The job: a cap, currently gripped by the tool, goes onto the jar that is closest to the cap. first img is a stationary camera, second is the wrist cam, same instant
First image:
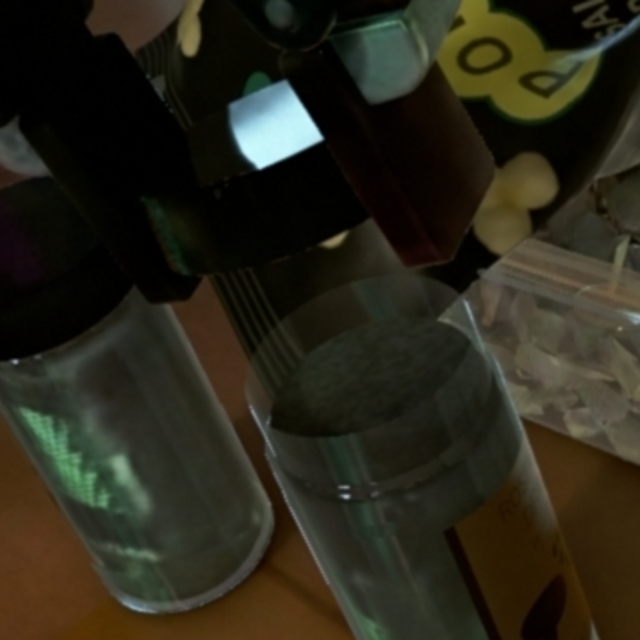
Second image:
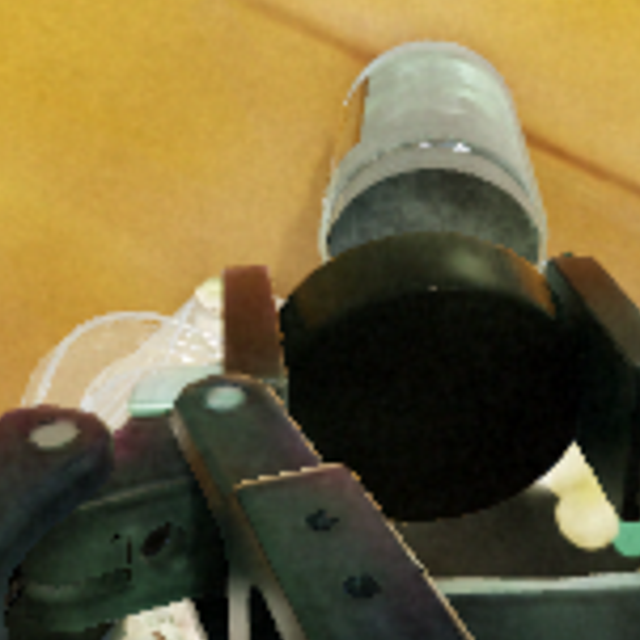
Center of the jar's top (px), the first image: (373, 389)
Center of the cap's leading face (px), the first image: (302, 201)
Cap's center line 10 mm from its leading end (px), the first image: (276, 141)
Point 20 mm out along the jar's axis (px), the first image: (333, 298)
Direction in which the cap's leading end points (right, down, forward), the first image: [0.37, 0.82, 0.43]
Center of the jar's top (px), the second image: (432, 253)
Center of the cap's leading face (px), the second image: (414, 353)
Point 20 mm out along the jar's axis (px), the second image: (434, 302)
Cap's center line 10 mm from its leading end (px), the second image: (426, 400)
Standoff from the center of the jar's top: 40.8 mm
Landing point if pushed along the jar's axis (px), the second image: (415, 243)
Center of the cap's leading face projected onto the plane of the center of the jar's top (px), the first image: (385, 398)
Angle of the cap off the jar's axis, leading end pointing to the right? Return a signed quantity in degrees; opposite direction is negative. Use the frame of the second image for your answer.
-9
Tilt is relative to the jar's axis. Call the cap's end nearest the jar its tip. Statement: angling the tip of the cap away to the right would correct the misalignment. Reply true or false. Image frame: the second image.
true
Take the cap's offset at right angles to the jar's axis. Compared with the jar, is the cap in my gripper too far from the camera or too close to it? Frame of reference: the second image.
It's too close to the camera.
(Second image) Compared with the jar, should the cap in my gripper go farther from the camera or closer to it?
It should go farther from the camera.
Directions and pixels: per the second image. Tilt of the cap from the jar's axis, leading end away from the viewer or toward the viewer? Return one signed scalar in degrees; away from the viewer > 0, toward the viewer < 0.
-12
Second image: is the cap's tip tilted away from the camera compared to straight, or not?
no
